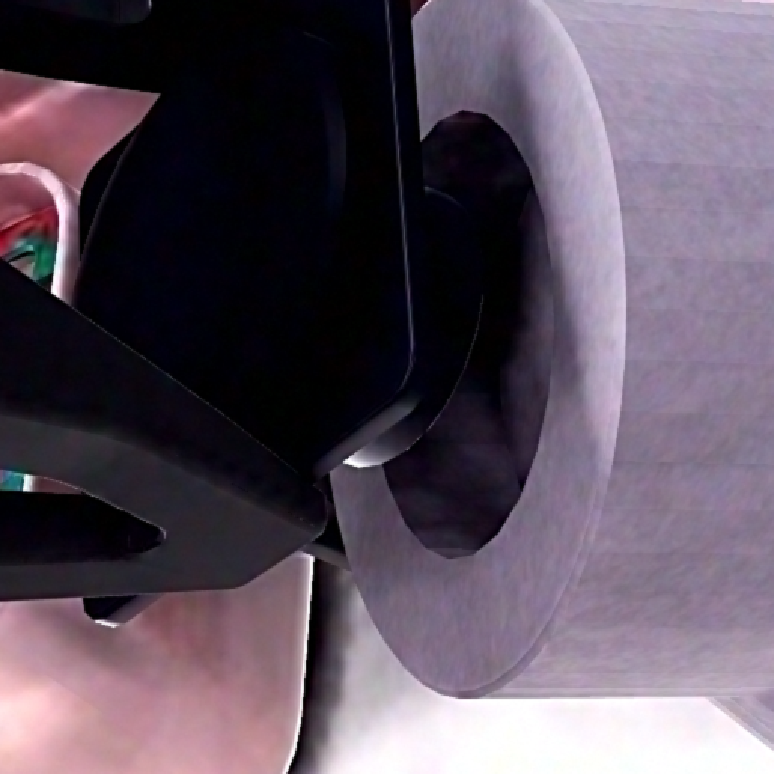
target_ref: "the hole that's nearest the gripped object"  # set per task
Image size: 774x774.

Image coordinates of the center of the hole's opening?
[455, 334]
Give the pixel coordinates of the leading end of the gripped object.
[400, 330]
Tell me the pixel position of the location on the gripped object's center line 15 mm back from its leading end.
[274, 285]
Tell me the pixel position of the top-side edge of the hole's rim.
[464, 110]
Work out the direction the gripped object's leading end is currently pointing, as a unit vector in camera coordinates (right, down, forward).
[0.80, 0.30, 0.52]
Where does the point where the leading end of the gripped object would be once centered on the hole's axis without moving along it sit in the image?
[401, 332]
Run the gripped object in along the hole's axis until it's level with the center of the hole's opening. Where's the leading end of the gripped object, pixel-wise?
[454, 332]
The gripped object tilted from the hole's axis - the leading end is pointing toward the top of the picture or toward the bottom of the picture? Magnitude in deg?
14.6° down
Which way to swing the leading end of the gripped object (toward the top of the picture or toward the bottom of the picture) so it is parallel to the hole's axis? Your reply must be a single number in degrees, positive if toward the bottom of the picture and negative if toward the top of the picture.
-14.6
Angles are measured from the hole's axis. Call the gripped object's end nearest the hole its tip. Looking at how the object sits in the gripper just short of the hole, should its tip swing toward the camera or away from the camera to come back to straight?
Its tip should swing 9.8° toward the camera.
